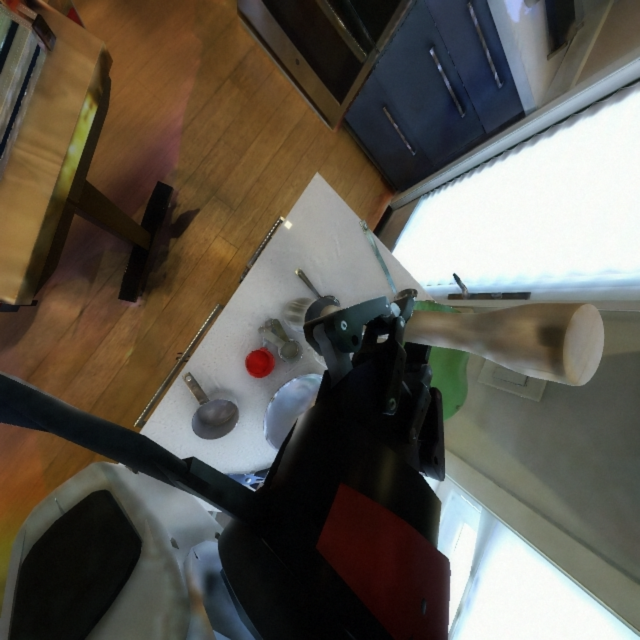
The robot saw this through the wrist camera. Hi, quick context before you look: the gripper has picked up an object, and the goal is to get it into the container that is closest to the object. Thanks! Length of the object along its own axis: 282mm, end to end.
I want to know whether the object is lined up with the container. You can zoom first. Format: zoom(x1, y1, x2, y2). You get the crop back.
zoom(270, 290, 370, 390)
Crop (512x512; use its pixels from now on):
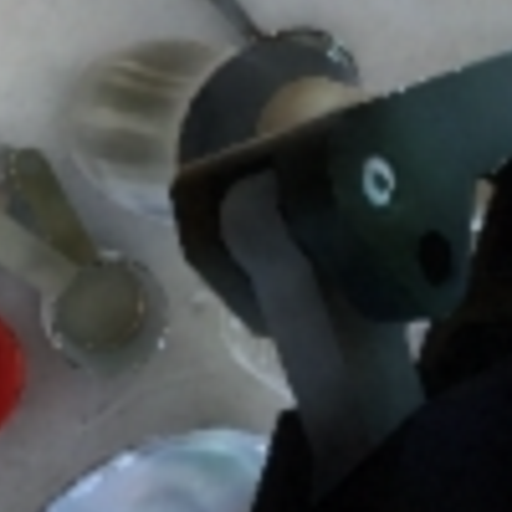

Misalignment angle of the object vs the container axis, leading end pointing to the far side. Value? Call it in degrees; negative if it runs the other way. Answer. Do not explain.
5.8

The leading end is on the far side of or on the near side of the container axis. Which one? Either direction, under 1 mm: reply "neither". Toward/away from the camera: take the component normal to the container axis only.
far side

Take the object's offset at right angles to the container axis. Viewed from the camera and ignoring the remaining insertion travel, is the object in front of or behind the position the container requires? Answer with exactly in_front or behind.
behind

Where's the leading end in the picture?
(310, 137)

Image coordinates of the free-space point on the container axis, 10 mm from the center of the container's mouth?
(295, 156)

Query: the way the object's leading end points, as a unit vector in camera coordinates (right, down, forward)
[-0.34, -0.06, 0.94]

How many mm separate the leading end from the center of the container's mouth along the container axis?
Unclear from this far: roughly 0 to 19 mm. A closer look would settle it.

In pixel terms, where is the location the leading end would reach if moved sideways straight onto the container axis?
(288, 155)

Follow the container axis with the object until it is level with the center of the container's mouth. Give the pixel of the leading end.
(305, 136)
